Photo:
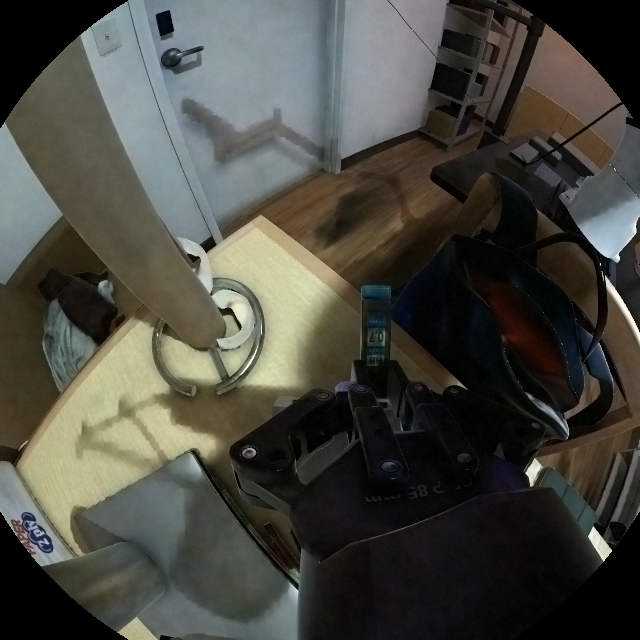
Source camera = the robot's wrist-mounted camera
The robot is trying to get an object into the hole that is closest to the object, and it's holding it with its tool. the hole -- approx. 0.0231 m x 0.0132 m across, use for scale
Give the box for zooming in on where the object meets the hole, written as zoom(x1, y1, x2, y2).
zoom(270, 270, 440, 440)
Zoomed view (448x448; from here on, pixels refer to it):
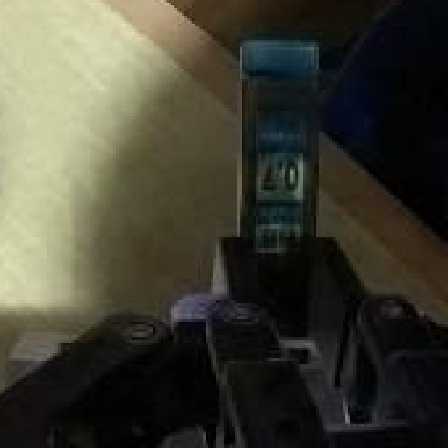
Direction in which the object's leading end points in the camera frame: [-0.01, 1.00, 0.01]
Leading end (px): (271, 333)
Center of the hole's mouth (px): (272, 356)
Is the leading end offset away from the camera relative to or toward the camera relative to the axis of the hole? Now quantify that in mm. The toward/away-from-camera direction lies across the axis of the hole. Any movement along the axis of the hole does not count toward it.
Unclear from this view: somewhere between 8.0 mm toward and 2.0 mm away. A closer look or another angle would help.
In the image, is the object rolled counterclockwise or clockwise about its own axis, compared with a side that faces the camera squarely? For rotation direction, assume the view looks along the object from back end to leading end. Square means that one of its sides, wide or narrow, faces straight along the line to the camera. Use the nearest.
Counterclockwise
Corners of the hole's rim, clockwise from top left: (225, 348), (309, 348), (321, 363), (232, 364)
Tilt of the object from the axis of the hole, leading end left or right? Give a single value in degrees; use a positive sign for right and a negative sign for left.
1
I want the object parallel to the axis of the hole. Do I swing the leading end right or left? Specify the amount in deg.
Left, 1°
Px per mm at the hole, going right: 3.8
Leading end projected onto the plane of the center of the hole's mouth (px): (269, 356)
